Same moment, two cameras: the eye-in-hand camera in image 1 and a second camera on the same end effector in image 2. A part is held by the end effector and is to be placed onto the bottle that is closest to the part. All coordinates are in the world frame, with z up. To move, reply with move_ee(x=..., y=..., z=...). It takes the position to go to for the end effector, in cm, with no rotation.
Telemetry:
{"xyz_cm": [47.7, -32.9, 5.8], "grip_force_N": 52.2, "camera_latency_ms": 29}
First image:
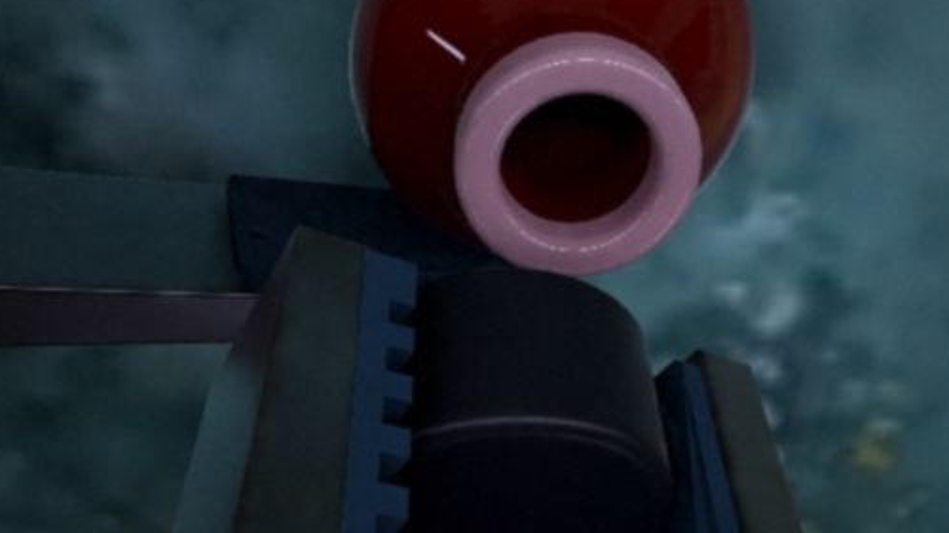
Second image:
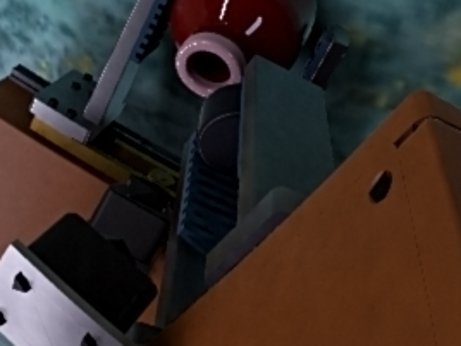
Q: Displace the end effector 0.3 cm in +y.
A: move_ee(x=47.7, y=-32.6, z=5.8)
